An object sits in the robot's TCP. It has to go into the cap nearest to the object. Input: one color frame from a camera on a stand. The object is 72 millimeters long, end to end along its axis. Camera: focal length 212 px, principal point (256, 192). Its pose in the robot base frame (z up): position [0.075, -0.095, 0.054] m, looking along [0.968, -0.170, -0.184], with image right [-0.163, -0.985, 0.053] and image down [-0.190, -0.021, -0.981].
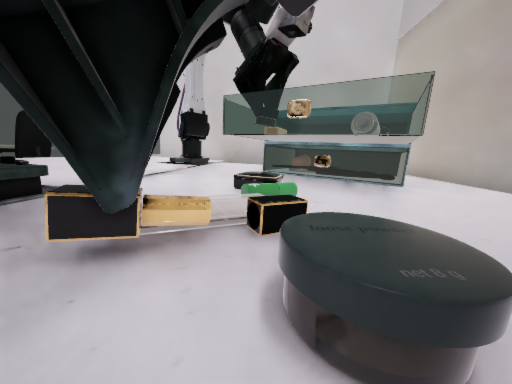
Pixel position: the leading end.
(207, 210)
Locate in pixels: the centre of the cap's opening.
(253, 215)
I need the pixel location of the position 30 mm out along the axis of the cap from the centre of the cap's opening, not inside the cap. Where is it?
(210, 220)
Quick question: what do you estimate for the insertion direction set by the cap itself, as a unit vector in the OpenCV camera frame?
[0.88, -0.04, 0.47]
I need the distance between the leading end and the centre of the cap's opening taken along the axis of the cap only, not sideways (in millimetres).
31.1 mm
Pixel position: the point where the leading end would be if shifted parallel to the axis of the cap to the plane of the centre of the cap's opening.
(252, 206)
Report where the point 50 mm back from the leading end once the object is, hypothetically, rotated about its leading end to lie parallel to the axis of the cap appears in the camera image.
(110, 218)
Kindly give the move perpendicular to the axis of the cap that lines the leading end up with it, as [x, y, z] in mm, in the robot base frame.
[-1.5, -0.5, -5.9]
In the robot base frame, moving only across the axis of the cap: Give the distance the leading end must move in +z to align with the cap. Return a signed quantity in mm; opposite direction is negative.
-5.9
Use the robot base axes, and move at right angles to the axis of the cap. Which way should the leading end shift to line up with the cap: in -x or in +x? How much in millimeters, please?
-x, 1.5 mm
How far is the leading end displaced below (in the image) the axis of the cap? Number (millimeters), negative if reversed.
-6.1
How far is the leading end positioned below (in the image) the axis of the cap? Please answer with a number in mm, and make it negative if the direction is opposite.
-6.1
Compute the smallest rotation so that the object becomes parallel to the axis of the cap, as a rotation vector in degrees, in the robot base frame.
[-4, -1, 3]
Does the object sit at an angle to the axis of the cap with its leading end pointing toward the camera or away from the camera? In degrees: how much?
Toward, 1 degree
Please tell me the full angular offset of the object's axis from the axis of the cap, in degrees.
5 degrees
